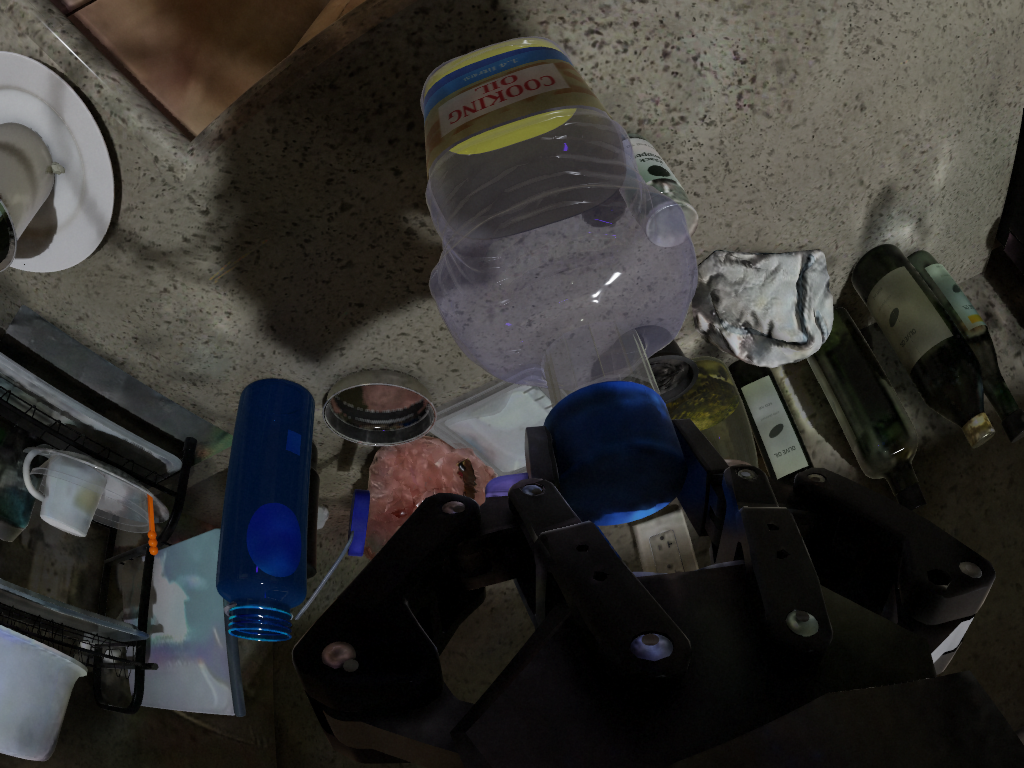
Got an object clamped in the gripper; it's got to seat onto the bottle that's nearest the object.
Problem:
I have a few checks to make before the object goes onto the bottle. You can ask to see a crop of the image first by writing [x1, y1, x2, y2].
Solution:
[450, 320, 700, 570]
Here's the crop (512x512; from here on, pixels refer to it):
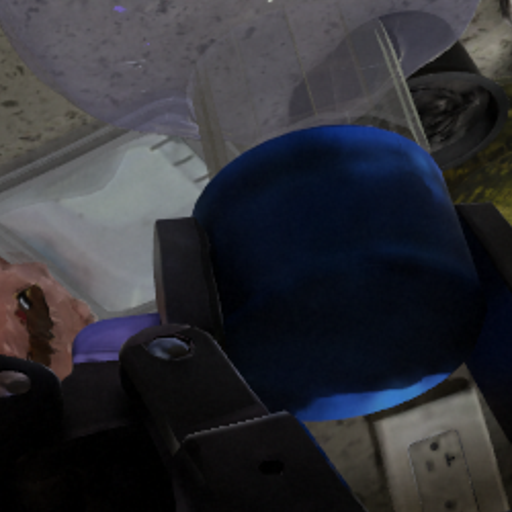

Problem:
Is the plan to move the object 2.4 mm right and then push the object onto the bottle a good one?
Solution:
Not yet. Tilt the object's back end 9° away from the camera, pivoting on its leading end. Then make that move, and push it straight on.
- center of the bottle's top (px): (323, 178)
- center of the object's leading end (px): (317, 212)
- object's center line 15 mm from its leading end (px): (335, 288)
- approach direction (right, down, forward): [-0.13, -0.80, 0.59]
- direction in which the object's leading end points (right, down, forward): [-0.07, -0.71, 0.70]
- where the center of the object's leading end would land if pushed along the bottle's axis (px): (309, 183)
